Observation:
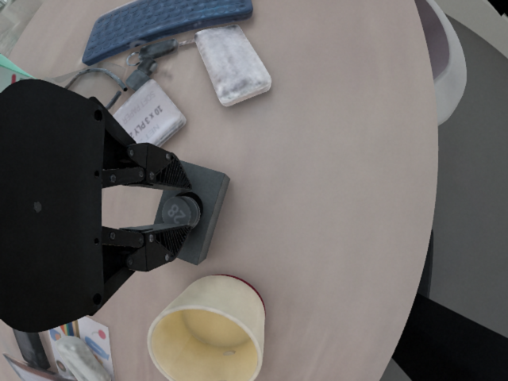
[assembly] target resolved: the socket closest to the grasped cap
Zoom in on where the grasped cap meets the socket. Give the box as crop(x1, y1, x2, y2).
crop(140, 170, 240, 270)
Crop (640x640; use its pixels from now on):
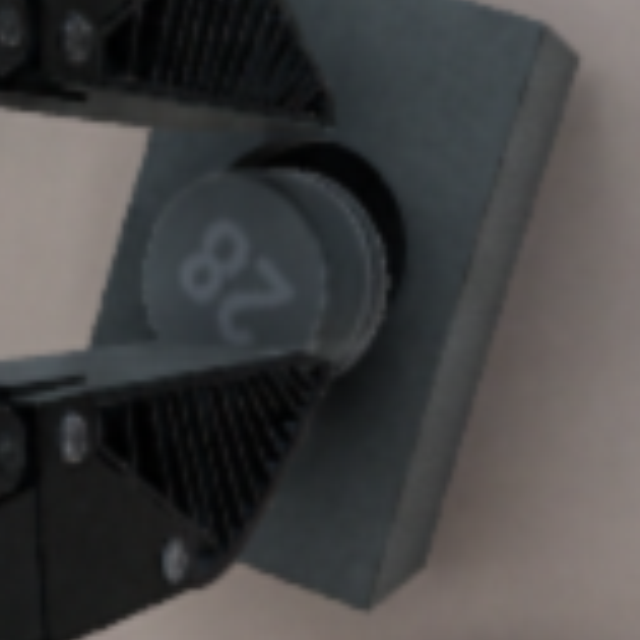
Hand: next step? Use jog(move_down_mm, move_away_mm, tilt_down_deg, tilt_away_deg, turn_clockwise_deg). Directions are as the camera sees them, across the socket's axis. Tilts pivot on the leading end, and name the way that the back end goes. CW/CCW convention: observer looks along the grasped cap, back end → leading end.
jog(-4.3, 0.3, -2, -9, 0)
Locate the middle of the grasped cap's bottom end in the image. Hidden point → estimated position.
[291, 278]
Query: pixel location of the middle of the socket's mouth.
[299, 248]
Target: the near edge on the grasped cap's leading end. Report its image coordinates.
[388, 280]
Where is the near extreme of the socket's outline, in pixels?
[406, 249]
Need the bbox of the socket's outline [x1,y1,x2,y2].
[197, 136, 406, 360]
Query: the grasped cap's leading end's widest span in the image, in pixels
217
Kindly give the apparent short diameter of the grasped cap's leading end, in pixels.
187
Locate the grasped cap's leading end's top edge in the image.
[291, 169]
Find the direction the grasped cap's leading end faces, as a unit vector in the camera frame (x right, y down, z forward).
[0.20, 0.06, 0.98]
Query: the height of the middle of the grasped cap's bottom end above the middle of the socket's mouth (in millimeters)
4
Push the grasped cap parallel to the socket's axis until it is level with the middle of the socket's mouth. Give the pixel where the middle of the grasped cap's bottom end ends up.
[300, 278]
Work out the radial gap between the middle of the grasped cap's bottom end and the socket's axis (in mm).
4
